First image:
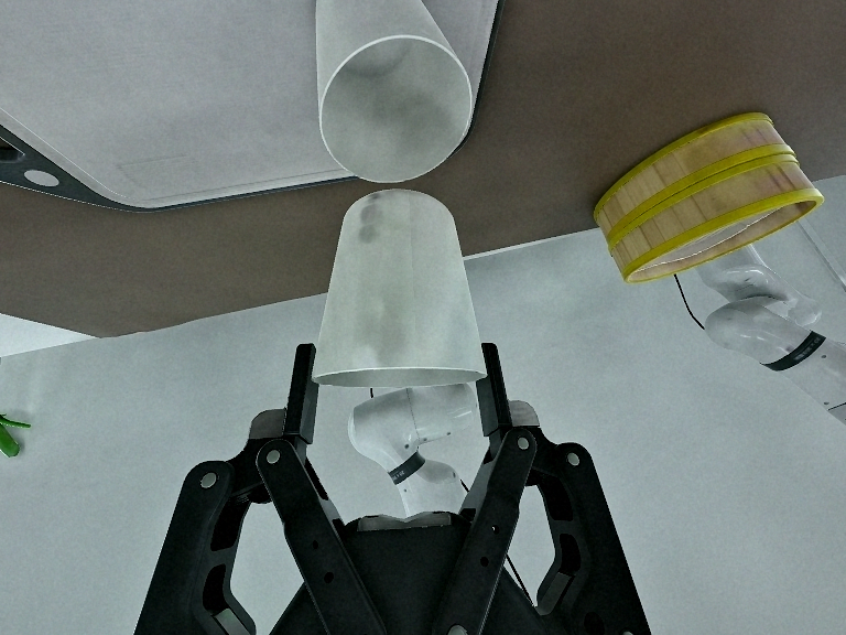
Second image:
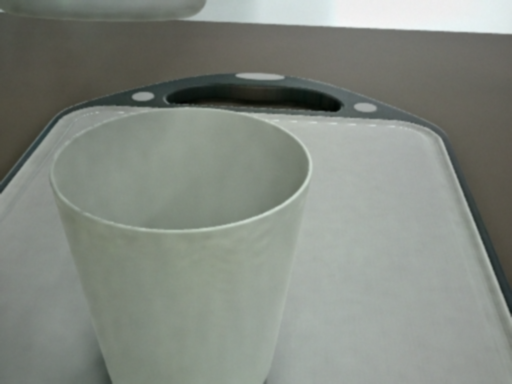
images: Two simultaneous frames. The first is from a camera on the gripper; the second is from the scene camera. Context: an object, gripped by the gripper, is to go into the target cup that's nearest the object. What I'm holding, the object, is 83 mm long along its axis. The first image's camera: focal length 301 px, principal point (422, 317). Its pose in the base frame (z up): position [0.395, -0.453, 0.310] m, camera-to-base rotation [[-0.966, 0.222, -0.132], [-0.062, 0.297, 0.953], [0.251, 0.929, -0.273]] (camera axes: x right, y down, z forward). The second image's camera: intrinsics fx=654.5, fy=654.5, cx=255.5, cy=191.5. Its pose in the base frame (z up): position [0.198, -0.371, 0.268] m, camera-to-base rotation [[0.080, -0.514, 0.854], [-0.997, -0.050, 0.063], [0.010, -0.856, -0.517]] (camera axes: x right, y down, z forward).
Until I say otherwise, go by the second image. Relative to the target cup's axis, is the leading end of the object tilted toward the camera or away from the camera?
Toward
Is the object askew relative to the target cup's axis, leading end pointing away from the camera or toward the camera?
Toward
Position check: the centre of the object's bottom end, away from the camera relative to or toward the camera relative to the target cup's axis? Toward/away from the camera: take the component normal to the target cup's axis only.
Away
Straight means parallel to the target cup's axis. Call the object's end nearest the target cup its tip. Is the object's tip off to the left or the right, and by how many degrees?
The left, 4°
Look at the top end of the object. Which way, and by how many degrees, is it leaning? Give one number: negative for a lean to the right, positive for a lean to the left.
-4°
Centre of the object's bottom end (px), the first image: (399, 222)
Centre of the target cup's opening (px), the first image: (398, 125)
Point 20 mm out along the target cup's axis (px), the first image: (407, 156)
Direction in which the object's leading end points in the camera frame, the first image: [-0.03, -0.95, 0.30]
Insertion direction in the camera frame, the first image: [-0.25, -0.93, 0.27]
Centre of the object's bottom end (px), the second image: (102, 15)
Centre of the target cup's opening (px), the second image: (183, 160)
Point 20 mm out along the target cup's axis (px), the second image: (179, 97)
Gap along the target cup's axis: 0.0397 m
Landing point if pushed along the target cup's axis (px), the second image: (116, 143)
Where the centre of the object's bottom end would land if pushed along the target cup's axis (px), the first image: (383, 163)
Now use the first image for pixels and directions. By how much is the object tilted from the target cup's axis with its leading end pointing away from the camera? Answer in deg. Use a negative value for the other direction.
3
